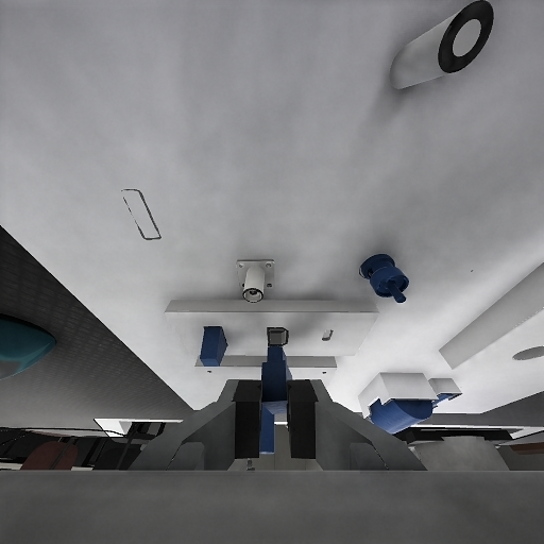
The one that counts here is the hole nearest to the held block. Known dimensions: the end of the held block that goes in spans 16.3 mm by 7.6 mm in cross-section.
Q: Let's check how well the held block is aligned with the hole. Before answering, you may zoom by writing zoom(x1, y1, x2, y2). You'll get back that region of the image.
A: zoom(190, 290, 330, 430)
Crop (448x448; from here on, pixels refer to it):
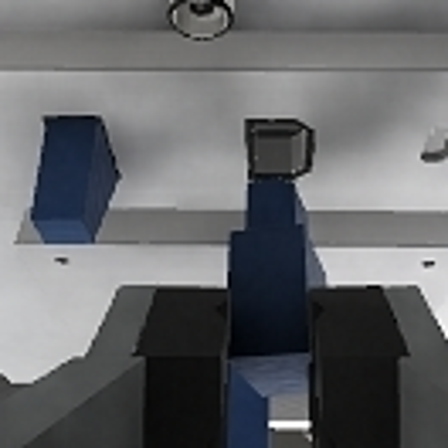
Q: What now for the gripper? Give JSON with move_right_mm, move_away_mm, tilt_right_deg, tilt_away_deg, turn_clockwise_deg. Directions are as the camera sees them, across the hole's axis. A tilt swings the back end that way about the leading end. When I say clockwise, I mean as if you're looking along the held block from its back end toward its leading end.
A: {"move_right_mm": 0.3, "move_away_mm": 0.3, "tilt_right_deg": -1, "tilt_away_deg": -1, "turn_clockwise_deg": 14}
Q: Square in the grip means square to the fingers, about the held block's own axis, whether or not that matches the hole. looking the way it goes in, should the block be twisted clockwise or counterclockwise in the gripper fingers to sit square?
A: clockwise
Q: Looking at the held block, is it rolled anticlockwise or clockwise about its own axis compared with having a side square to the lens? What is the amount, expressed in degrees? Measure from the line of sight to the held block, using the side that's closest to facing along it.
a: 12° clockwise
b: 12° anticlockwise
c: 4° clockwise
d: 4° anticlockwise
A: b
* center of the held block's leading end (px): [279, 201]
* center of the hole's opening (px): [280, 151]
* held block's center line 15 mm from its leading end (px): [281, 298]
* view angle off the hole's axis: 60°
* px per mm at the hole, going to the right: 5.3
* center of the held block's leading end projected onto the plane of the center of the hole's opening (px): [278, 150]
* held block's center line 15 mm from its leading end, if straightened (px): [280, 297]
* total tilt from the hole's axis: 1°
